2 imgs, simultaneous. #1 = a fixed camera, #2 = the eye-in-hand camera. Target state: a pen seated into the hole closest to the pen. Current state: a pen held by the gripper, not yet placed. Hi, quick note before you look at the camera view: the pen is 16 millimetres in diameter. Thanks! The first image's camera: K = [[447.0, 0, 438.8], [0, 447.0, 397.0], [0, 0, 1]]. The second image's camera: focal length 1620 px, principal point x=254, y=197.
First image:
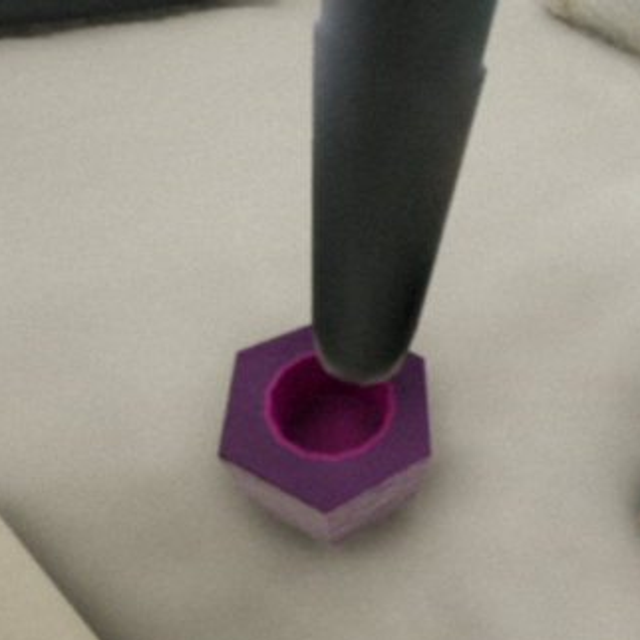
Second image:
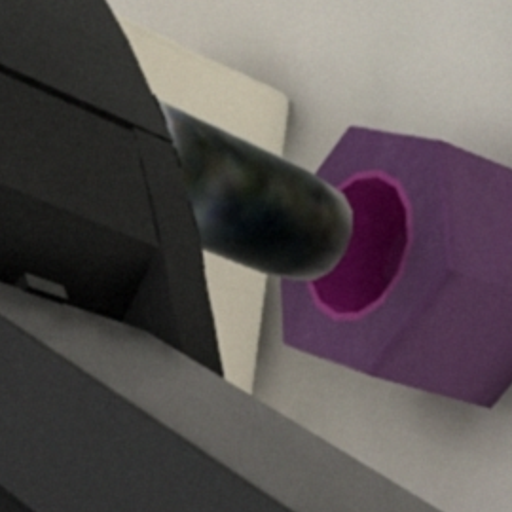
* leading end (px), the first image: x=360, y=354
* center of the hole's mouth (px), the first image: x=331, y=400
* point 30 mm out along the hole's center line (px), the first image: x=320, y=283
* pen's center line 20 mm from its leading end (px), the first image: x=373, y=252
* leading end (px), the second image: x=318, y=235
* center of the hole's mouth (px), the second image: x=357, y=244
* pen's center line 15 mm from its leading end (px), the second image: x=248, y=204
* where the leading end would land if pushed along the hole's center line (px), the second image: x=378, y=255
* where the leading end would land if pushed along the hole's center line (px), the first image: x=359, y=391
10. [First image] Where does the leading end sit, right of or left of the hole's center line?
right
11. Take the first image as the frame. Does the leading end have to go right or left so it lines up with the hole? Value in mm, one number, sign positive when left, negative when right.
+5
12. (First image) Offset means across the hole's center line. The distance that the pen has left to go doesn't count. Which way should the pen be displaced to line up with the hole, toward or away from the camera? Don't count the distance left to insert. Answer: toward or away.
toward
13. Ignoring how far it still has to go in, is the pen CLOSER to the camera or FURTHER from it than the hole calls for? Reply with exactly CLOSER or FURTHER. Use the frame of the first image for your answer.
FURTHER
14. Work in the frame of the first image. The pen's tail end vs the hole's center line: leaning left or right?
right
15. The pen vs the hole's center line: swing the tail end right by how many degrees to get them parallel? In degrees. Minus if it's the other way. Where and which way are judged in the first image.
-5
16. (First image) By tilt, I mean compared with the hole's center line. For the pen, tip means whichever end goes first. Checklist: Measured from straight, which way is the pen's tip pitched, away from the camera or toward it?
The tip is pitched 6° toward the camera.
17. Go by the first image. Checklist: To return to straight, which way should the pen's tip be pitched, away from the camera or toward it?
The tip should be pitched 6° away from the camera.
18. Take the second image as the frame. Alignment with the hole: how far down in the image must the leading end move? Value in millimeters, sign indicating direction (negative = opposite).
0
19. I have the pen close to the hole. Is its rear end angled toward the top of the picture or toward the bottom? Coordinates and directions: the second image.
Top
